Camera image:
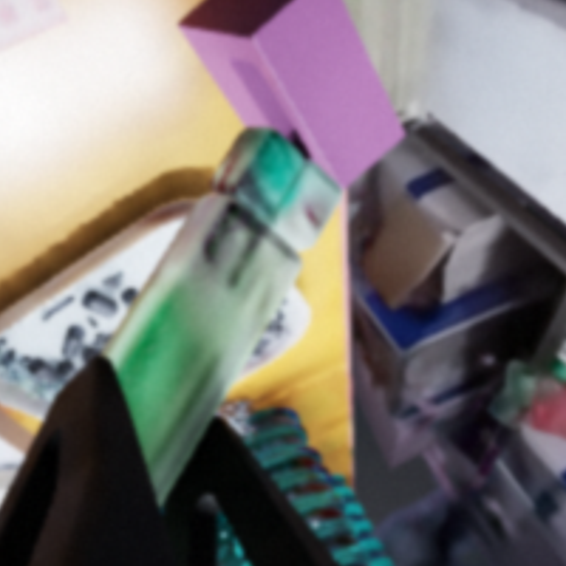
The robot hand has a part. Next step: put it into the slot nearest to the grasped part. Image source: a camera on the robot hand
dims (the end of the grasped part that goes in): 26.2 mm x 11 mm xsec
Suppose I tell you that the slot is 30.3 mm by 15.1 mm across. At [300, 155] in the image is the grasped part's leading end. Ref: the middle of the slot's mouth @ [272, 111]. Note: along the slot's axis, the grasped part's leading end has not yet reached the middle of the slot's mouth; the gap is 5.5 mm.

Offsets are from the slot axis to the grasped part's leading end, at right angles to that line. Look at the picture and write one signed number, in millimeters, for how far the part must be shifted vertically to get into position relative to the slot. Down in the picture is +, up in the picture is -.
-11.7 mm
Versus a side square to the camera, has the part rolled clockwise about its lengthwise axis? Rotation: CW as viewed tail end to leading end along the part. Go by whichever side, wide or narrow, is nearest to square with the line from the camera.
Yes
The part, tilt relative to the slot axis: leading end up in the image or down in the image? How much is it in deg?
16.5° up
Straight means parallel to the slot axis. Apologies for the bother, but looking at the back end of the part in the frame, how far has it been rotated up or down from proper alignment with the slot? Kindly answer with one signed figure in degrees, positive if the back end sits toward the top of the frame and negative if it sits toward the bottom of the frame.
-16.5°
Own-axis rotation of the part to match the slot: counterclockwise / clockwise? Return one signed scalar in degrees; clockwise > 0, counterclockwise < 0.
3.6
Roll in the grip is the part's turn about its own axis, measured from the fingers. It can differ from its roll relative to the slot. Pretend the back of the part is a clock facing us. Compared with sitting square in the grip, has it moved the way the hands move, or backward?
It has moved the way the hands move, 6.6°.
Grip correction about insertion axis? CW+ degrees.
-6.6°
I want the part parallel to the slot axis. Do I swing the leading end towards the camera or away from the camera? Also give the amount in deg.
6.1° towards
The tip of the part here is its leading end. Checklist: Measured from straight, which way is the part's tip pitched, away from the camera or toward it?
The tip is pitched 6.1° away from the camera.
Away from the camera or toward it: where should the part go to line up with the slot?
Away from it
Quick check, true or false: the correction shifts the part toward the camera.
False
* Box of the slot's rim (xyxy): [225, 55, 317, 165]
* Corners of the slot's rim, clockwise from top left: [225, 55], [256, 63], [317, 165], [284, 149]
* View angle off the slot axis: 74.0°
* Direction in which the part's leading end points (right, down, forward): [0.53, -0.84, 0.10]
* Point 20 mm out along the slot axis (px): [208, 166]
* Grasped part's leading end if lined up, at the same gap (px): [254, 126]
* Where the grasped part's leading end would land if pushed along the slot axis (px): [319, 138]
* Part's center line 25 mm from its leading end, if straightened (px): [211, 233]
